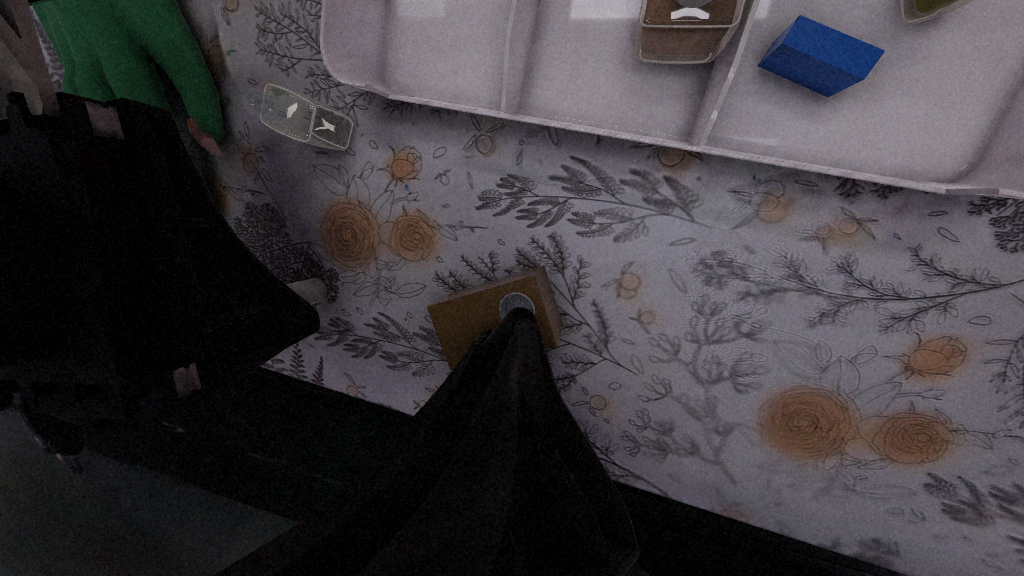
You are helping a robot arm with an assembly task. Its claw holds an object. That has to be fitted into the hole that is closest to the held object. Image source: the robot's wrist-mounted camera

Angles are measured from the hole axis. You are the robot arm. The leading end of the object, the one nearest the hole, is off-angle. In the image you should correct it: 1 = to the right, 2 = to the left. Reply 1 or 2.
2

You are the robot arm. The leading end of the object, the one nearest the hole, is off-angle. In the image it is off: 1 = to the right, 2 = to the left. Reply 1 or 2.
1

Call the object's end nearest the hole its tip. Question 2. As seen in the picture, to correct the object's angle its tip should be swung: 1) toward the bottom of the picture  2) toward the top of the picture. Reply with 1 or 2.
1

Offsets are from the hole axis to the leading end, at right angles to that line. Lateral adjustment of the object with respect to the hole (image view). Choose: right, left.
Left

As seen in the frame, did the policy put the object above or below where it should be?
Below

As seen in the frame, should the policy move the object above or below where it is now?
Above

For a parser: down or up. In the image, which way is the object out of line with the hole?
down
